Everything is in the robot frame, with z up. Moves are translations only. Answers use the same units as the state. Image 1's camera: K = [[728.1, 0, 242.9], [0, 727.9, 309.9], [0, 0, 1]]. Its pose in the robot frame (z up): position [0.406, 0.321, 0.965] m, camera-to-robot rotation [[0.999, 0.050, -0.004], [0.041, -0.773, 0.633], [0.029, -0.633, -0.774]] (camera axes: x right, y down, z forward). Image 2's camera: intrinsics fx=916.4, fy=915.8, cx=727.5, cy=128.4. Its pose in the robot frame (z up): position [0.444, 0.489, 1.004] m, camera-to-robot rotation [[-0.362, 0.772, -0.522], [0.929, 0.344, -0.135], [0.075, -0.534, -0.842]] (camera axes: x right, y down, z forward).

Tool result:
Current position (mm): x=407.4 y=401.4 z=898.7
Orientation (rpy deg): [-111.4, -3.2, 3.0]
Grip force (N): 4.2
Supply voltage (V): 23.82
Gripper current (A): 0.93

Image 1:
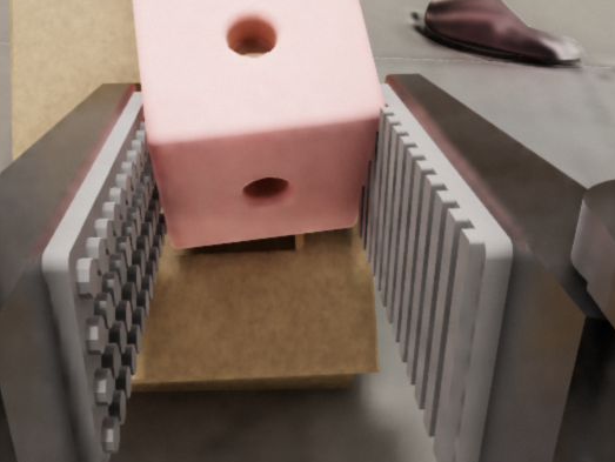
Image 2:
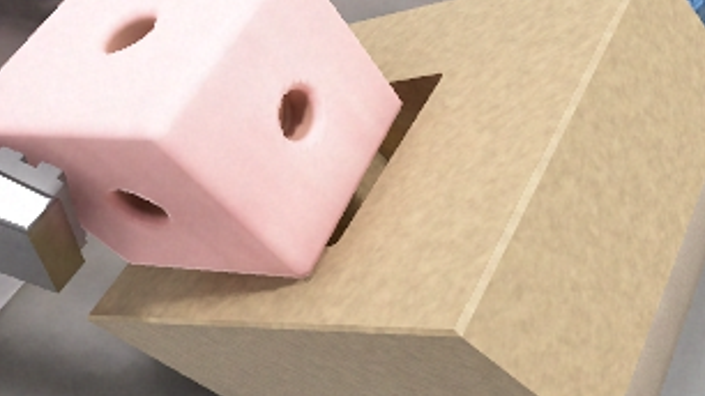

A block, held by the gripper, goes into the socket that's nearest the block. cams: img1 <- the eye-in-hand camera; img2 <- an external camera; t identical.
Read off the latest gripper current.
0.93 A
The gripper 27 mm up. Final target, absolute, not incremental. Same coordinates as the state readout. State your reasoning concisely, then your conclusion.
Now at x=407.4 y=401.4 z=898.7
Move by x=0.0 y=0.0 z=27.0
x: 407.4 + 0.0 = 407.4
y: 401.4 + 0.0 = 401.4
z: 898.7 + 27.0 = 925.7
Answer: x=407.4 y=401.4 z=925.7
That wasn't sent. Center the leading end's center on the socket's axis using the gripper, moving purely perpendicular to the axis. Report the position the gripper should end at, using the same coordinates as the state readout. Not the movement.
x=400.4 y=401.5 z=898.8
